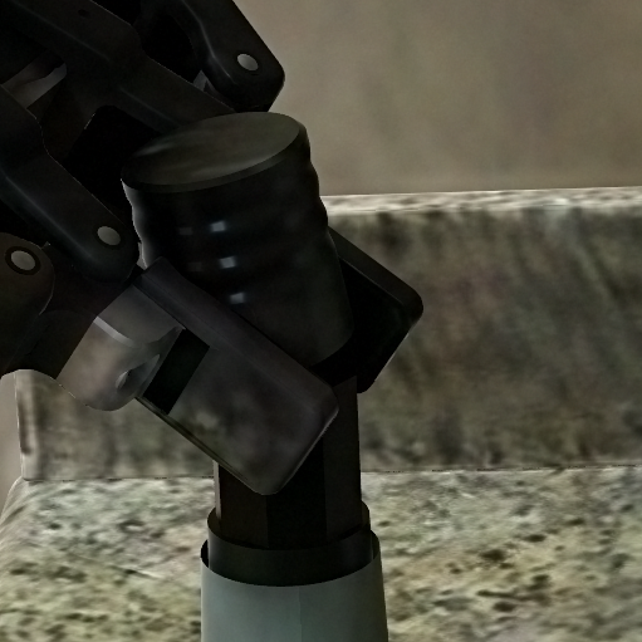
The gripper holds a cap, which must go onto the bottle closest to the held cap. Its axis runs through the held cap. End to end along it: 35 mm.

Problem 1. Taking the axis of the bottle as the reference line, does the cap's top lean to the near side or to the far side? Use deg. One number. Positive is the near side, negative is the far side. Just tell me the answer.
3

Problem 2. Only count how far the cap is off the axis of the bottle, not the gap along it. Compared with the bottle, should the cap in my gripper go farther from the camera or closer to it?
It should go farther from the camera.

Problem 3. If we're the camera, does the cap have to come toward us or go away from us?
away from us

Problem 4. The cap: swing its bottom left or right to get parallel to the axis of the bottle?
Left

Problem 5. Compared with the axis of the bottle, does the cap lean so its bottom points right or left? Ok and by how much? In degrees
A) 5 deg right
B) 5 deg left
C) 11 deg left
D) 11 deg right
D

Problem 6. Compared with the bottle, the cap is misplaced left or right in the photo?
Left

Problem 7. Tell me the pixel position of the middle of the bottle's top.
(281, 371)

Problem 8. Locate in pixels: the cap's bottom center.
(263, 344)

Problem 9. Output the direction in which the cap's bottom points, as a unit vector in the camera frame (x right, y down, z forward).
[0.22, 0.90, 0.39]

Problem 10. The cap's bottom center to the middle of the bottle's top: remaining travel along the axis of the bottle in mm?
5.7 mm

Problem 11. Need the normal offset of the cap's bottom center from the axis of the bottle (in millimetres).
3.3
